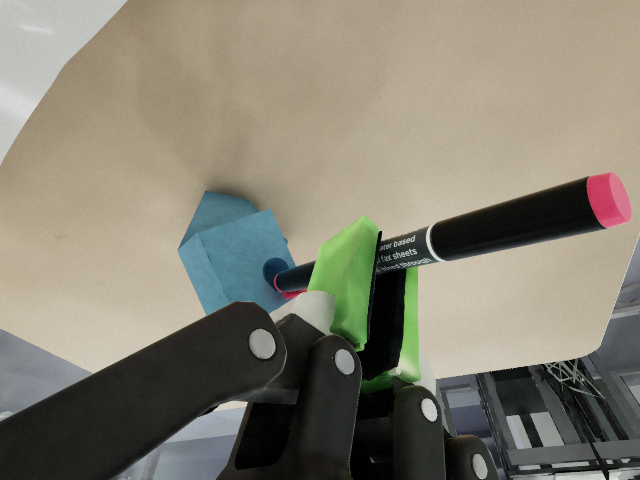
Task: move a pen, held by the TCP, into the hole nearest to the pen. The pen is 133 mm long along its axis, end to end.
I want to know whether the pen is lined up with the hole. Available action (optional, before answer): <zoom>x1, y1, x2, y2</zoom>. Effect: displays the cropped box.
<zoom>230, 240, 340, 350</zoom>
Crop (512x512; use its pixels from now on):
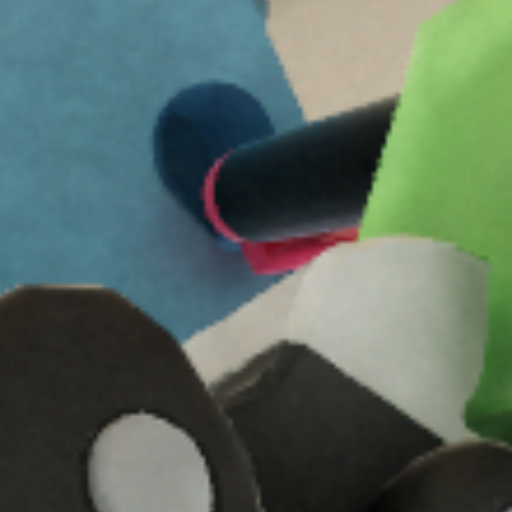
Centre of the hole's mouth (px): (223, 162)
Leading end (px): (250, 210)
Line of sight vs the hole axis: 30 degrees
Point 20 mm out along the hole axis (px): (318, 131)
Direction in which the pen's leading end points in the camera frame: [-0.53, 0.22, 0.82]
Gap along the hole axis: 2.3 mm
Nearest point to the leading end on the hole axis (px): (233, 159)
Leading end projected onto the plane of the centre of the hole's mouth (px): (239, 213)

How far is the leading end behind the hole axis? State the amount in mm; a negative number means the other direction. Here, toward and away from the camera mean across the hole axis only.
0.3
